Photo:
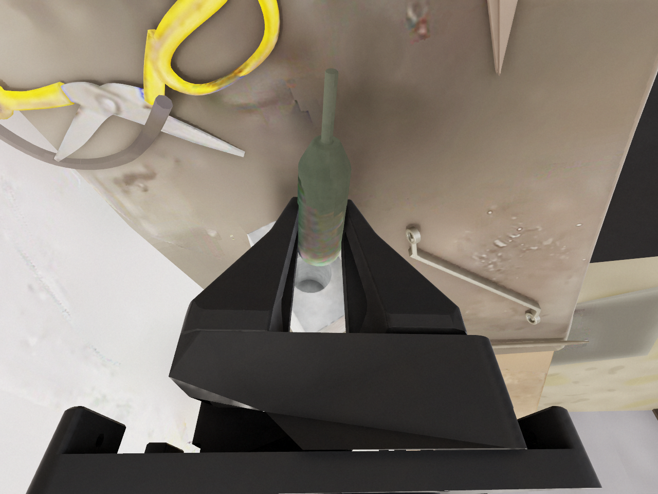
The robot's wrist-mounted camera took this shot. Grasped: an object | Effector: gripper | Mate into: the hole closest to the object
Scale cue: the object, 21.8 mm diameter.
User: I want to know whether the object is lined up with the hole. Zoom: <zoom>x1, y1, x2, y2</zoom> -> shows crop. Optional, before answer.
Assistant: <zoom>200, 110, 450, 360</zoom>
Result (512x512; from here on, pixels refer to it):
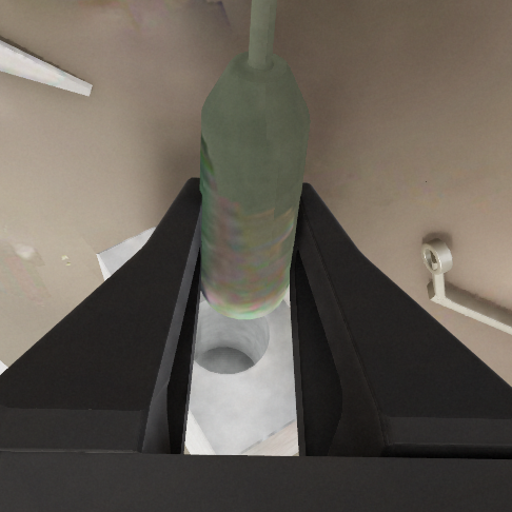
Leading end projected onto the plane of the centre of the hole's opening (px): (239, 329)
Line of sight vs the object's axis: 40°
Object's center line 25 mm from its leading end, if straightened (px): (249, 232)
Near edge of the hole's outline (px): (223, 374)
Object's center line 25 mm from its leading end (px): (248, 212)

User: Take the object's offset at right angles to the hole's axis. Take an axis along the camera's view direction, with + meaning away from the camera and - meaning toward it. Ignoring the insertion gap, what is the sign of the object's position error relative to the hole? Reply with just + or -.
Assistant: +

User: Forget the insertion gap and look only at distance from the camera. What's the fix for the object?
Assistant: Move it toward the camera.
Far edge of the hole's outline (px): (230, 295)
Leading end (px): (243, 287)
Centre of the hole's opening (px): (226, 333)
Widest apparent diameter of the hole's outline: 86 px
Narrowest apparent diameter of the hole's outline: 79 px

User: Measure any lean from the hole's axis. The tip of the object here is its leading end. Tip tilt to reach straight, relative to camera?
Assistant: 13° away from the camera.

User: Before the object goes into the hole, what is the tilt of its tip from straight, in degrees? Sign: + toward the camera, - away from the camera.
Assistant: +13°
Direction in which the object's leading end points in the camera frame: [-0.07, 0.65, 0.76]
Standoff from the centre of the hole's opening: 25.4 mm
